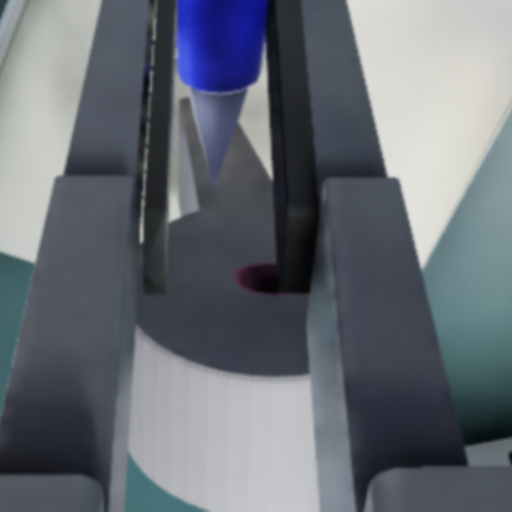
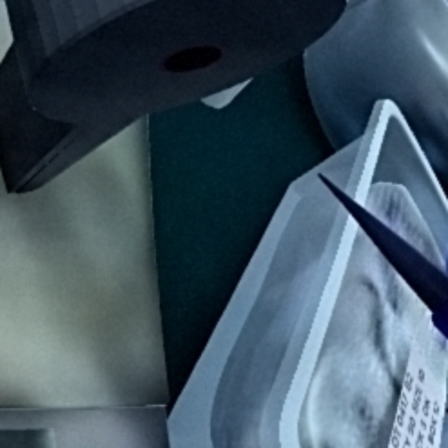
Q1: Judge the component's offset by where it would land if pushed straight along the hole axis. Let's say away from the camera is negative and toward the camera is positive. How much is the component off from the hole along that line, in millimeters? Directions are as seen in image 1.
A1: +7 mm

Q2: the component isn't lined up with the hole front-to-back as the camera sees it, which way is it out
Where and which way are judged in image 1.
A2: forward, toward the camera

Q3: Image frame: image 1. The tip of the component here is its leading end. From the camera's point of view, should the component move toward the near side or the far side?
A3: Toward the far side.

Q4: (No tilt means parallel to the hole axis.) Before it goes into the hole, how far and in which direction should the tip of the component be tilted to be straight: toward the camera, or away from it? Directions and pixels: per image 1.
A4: 27° toward the camera

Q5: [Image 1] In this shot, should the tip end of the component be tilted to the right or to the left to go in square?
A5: It should be tilted to the right.

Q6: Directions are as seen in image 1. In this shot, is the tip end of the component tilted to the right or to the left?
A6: It's tilted to the left.

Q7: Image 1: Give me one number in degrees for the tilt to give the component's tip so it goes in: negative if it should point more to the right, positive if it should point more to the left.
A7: -2°

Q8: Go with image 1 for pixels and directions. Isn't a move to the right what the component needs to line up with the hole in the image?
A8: Yes
